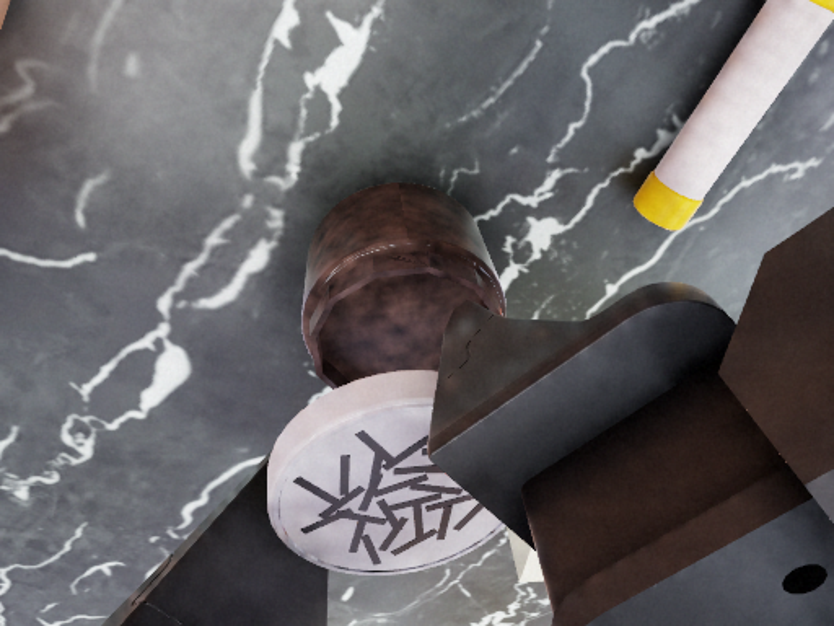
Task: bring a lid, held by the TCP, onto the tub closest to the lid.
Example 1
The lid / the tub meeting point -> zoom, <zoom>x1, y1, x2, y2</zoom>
<zoom>290, 210, 690, 610</zoom>
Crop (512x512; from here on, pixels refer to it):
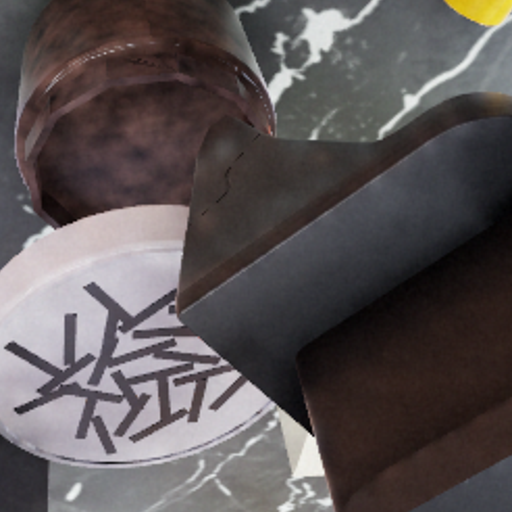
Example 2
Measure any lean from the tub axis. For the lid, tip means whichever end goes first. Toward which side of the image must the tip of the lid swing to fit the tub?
Right
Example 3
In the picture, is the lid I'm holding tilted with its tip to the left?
Yes
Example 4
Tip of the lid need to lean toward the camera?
Yes
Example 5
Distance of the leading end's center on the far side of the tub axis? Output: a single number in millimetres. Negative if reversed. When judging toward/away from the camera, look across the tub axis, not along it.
4.1
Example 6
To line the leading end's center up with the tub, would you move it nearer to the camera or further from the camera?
Nearer
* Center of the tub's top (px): (151, 175)
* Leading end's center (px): (138, 325)
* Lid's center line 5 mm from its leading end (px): (143, 352)
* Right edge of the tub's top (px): (275, 160)
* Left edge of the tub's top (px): (26, 191)
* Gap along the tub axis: 27.3 mm
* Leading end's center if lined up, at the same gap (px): (169, 303)
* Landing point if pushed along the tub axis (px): (125, 196)
